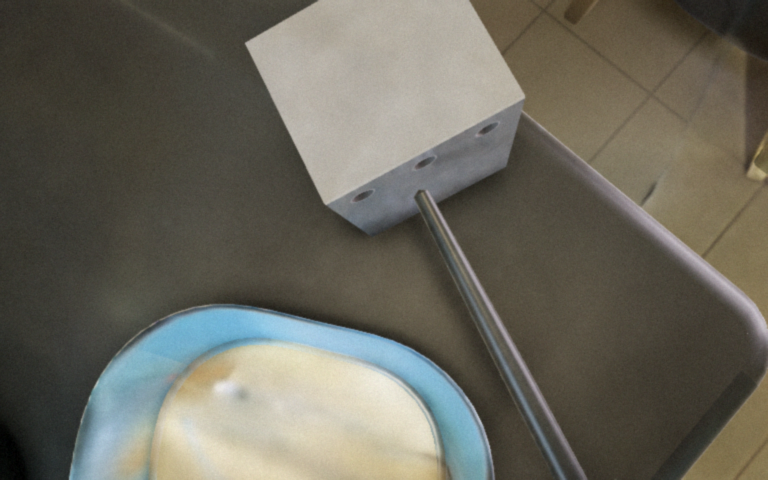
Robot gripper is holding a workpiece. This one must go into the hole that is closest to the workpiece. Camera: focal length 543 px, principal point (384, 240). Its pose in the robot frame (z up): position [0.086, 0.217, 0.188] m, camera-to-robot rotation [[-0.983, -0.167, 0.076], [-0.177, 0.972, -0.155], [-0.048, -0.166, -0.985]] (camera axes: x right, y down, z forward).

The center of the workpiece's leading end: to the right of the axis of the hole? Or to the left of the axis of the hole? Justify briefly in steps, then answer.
Leading end at (418, 189), hole at (424, 163)
Gap along the axis ≈ 5.6 mm
Pushed straight in, it lands at (407, 168)
Its miss has a component of 17.6 px to the left
Scale that way ≈ 4.35 px/mm
Offset = 17.6 / 4.35 = 4.0 mm
Answer: left
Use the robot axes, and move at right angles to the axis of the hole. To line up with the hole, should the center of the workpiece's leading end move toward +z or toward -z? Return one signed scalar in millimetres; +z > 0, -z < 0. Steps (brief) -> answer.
Move to the right ≈ 4.1 mm, along [-0.79, -0.59, 0.15]
Move away from the viewer ≈ 2.9 mm, along [-0.12, -0.09, -0.99]
z: 4.1 × 0.15 + 2.9 × -0.99 = -2.3 mm
Answer: -2.3
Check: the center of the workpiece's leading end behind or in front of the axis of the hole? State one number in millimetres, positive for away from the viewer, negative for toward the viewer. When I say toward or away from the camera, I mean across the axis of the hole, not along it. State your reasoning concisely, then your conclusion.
Leading end at (418, 189), hole at (424, 163)
Gap along the axis ≈ 5.6 mm
Pushed straight in, it lands at (407, 168)
Its miss has a component of 3.3 px toward the viewer
Scale that way ≈ 1.13 px/mm
Offset = 3.3 / 1.13 = 2.9 mm
Answer: -2.9
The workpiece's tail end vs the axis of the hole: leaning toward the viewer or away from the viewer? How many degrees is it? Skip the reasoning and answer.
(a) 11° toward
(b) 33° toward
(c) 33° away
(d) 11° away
d
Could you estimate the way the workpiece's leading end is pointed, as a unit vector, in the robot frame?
[0.60, -0.77, 0.19]
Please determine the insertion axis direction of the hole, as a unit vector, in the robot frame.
[0.60, -0.80, 0.00]
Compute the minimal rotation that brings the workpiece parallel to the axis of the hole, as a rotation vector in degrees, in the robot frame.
[9, 6, -1]
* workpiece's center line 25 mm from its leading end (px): (469, 286)
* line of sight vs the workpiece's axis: 88°
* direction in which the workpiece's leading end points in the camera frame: [-0.47, -0.88, -0.02]
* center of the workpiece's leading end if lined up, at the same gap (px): (435, 183)
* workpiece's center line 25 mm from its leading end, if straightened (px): (470, 287)
